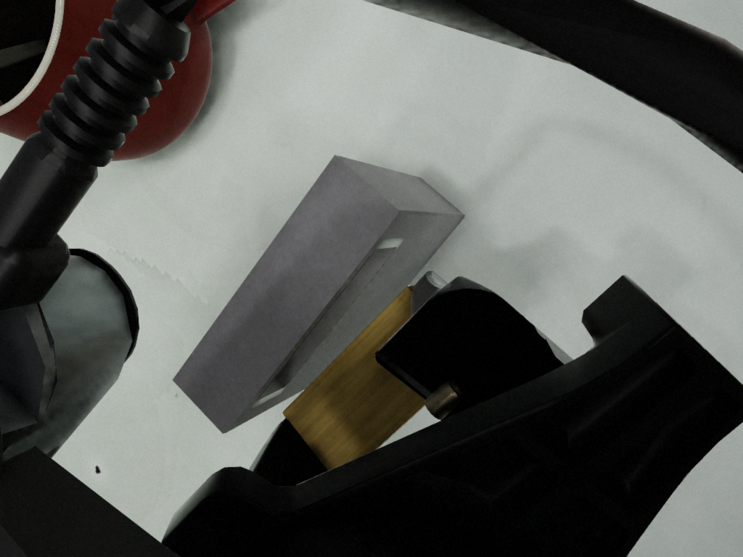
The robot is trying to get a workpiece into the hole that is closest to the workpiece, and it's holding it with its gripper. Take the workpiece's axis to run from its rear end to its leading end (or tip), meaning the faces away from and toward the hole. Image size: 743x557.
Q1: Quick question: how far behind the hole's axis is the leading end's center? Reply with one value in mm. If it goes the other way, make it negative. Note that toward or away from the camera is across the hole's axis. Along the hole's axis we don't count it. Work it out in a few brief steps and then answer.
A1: Leading end at (351, 348), hole at (326, 324)
Gap along the axis ≈ 10.3 mm
Pushed straight in, it lands at (327, 325)
Its miss has a component of 1.5 px away from the viewer
Scale that way ≈ 0.69 px/mm
Offset = 1.5 / 0.69 = 2.2 mm
So: 2.2

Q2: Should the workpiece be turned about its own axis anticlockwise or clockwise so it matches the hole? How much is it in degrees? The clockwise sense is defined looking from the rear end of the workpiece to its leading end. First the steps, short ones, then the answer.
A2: Across its leading end, its midline runs from (292, 407) to (415, 283)
Matched to the hole, that would run from (292, 407) to (414, 283)
So it's rolled about 0°
So: 0°

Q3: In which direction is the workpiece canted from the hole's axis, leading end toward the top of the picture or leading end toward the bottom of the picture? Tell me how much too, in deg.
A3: 5° up
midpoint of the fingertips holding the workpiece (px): (373, 367)
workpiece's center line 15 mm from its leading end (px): (383, 385)
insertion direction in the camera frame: [-0.72, -0.66, 0.21]
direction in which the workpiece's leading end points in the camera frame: [-0.65, -0.72, 0.22]
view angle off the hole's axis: 78°
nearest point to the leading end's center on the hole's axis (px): (350, 347)
